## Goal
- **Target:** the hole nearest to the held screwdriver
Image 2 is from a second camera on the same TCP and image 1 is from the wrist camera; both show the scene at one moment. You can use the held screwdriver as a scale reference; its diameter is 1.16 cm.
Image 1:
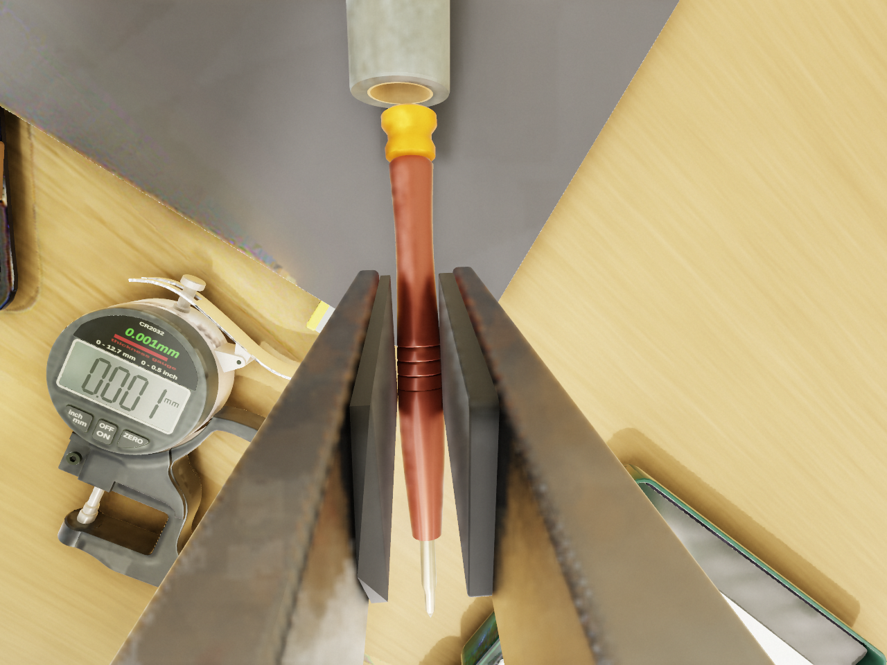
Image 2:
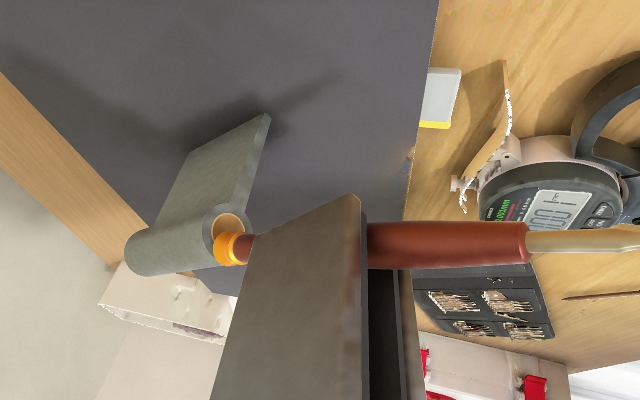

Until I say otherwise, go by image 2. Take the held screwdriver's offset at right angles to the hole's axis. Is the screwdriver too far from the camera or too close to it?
Too close to the camera, by 7 mm.
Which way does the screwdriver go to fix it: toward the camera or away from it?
Away from the camera, 7 mm.
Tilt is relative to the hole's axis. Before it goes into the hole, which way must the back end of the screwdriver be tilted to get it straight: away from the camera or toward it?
The back end must be tilted 6° away from the camera.
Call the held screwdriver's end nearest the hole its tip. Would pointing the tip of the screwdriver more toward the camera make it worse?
No
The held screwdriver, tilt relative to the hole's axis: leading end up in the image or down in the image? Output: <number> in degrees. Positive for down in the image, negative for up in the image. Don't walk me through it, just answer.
-5
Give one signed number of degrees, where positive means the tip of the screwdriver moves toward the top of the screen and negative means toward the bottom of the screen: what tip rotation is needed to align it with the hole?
-5
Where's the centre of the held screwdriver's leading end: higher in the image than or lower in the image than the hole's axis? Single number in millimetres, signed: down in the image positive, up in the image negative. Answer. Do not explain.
5
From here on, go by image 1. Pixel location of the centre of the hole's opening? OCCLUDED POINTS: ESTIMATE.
(400, 94)
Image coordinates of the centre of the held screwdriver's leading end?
(408, 114)
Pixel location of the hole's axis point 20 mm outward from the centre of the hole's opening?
(402, 187)
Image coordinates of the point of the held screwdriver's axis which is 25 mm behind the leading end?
(414, 235)
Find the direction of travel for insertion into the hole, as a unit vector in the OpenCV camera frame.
[0.00, -0.98, -0.19]
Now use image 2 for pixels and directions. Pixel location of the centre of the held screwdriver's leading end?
(227, 248)
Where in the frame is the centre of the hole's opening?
(228, 232)
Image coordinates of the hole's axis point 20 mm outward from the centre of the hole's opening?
(265, 223)
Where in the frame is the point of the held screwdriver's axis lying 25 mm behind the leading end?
(273, 247)
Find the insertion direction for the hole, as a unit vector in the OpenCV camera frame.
[-0.76, 0.20, 0.62]
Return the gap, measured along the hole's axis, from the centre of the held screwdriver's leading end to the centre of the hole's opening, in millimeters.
6
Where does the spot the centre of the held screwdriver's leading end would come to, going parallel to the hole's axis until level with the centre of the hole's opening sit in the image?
(216, 250)
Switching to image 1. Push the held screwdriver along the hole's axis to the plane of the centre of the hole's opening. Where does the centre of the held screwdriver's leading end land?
(408, 80)
